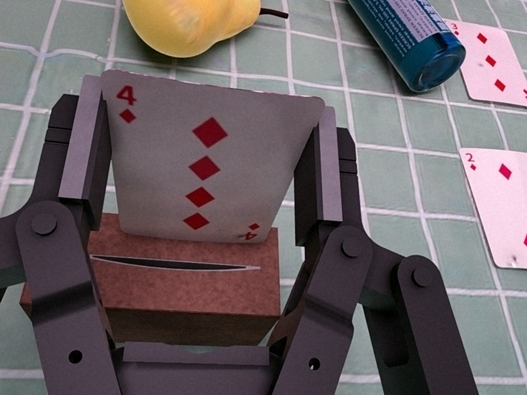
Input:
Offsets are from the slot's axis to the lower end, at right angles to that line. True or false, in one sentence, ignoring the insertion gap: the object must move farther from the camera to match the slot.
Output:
False, it must not move farther from the camera.
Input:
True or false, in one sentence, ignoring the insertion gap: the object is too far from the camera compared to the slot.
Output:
True, it is too far from the camera.
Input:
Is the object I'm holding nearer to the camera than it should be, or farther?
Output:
It's farther than it should be.
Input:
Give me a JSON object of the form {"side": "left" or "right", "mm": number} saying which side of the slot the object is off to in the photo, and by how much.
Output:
{"side": "right", "mm": 7}
